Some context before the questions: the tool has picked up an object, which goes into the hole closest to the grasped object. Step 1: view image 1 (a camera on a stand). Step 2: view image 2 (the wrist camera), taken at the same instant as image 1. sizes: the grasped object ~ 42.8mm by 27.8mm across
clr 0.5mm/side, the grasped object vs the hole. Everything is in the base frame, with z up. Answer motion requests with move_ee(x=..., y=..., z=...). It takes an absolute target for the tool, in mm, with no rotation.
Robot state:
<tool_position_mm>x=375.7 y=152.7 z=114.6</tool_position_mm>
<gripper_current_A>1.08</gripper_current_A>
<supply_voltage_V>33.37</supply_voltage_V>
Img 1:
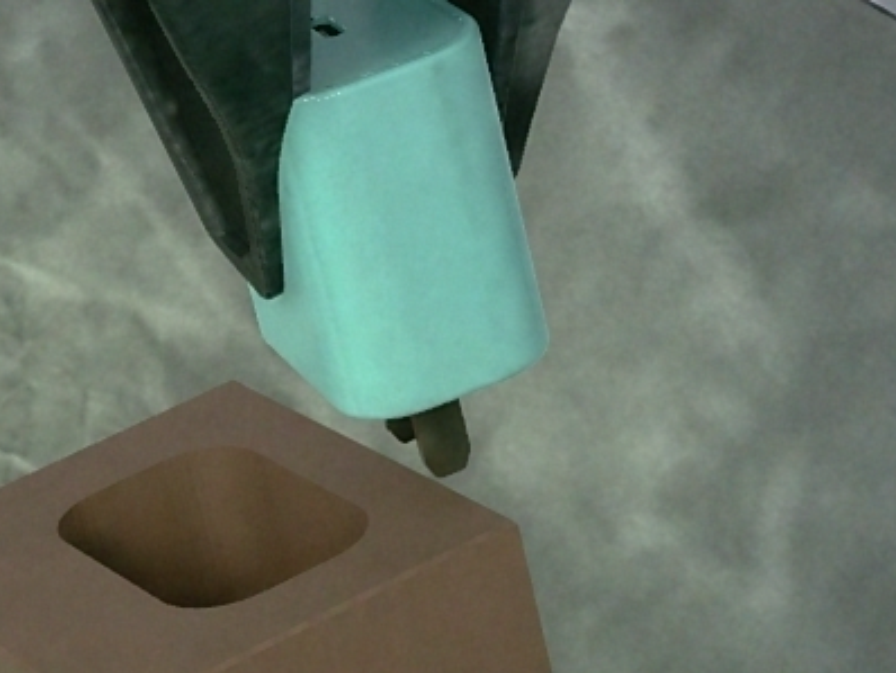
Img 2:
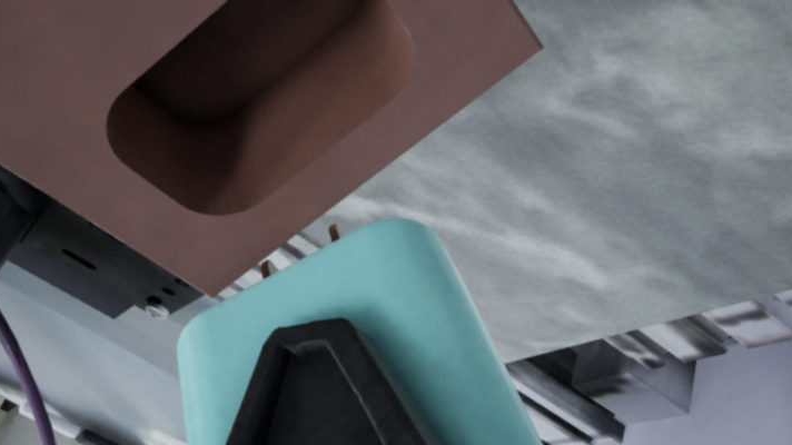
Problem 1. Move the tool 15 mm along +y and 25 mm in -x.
move_ee(x=350.7, y=167.7, z=114.6)
